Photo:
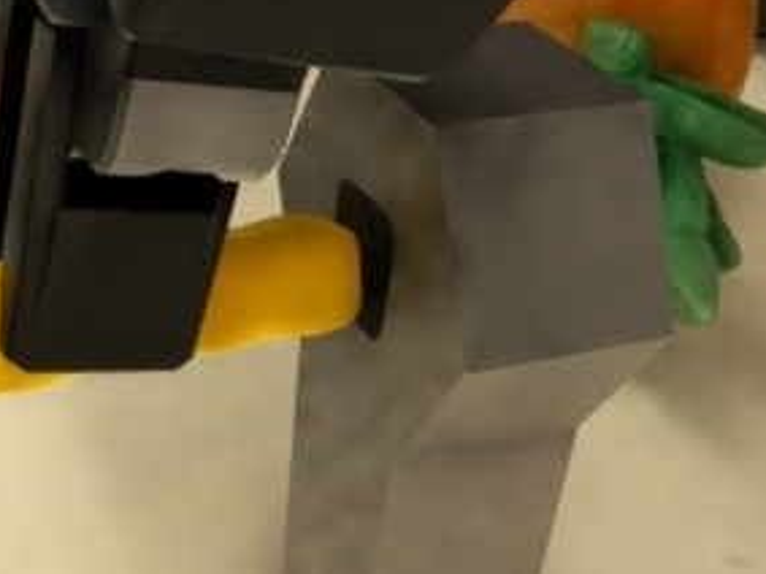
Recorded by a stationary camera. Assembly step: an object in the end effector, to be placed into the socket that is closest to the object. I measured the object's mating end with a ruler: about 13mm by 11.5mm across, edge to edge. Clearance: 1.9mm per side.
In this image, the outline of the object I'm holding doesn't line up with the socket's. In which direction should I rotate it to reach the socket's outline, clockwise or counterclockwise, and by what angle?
Clockwise, 17°.
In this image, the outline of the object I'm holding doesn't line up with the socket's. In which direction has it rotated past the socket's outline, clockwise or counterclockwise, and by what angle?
Counterclockwise, 17°.
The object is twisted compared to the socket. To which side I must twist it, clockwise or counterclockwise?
Clockwise
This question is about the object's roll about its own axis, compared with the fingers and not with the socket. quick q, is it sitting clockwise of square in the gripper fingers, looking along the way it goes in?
no
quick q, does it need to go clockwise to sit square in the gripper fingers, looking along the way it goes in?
yes
